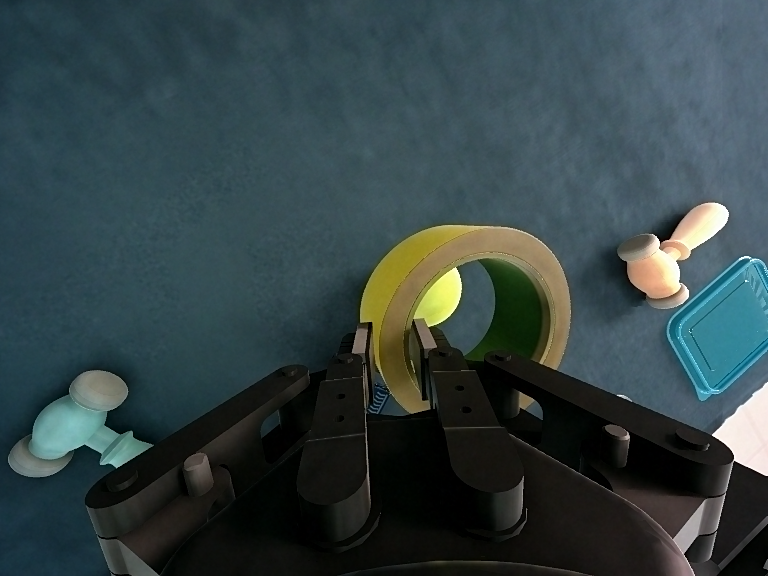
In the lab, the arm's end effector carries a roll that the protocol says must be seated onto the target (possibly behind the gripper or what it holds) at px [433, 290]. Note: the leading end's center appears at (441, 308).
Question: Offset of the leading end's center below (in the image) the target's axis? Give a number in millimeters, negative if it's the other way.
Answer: 10.2
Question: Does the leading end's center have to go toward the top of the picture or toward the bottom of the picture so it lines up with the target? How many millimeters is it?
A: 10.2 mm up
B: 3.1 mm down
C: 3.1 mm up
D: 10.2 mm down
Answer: A
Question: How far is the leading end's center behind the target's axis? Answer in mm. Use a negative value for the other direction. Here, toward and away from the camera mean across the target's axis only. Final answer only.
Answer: -2.8
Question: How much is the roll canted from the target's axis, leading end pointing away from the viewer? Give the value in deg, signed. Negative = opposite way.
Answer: -5.9
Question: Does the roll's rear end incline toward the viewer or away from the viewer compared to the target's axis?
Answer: away
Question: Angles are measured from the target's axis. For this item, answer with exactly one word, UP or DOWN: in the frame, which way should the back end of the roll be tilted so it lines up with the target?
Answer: UP
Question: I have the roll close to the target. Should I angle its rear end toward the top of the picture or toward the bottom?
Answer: Top
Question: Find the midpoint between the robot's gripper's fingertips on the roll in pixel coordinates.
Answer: (393, 344)
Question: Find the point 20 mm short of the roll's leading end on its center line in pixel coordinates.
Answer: (456, 317)
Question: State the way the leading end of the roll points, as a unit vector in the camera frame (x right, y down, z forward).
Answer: [-0.24, -0.20, 0.95]
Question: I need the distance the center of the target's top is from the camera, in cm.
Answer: 23.4 cm
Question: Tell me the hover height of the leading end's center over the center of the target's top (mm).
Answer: 31.2 mm
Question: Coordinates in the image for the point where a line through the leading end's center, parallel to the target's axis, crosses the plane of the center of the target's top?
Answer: (426, 303)
